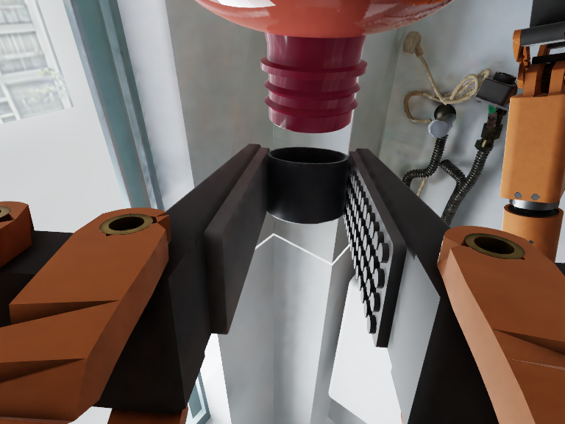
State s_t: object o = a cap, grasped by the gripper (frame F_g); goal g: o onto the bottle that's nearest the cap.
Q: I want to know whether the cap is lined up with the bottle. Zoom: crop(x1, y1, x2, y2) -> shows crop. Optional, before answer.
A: crop(180, 30, 390, 240)
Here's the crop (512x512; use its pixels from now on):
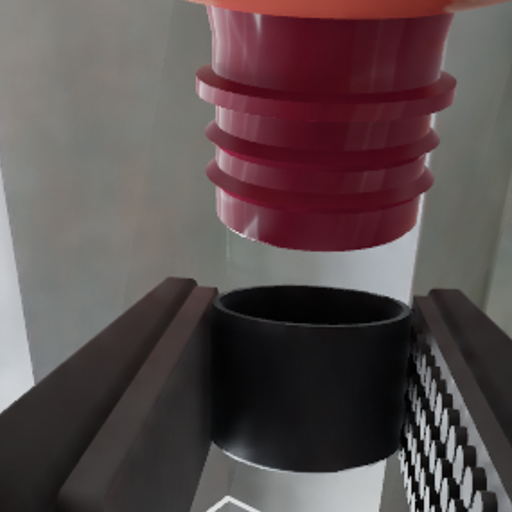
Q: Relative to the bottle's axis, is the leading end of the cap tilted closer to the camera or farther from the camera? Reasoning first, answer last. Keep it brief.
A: Leading end at (311, 303)
10 mm back along its center line: (306, 378)
If it were straight, that would be at (306, 371)
The difference has a component of 8.5 px closer to the camera
At about 3.73 px/mm, that's 8.5 / 3.73 = 2.3 mm
Its rear end leans asin(2.3 / 10) = 13° that way, so its leading end points farther from the camera
Final answer: farther
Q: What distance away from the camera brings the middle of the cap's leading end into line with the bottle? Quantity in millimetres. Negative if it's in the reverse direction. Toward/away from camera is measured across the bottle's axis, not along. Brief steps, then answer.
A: Leading end at (311, 303), bottle at (316, 216)
Gap along the axis ≈ 13.7 mm
Pushed straight on, it lands at (318, 196)
Its miss has a component of 20.0 px farther from the camera
Scale that way ≈ 2.84 px/mm
Offset = 20.0 / 2.84 = 7.0 mm
Final answer: -7.0
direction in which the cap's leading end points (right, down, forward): [0.03, -0.93, -0.37]
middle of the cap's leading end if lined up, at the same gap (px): (309, 328)
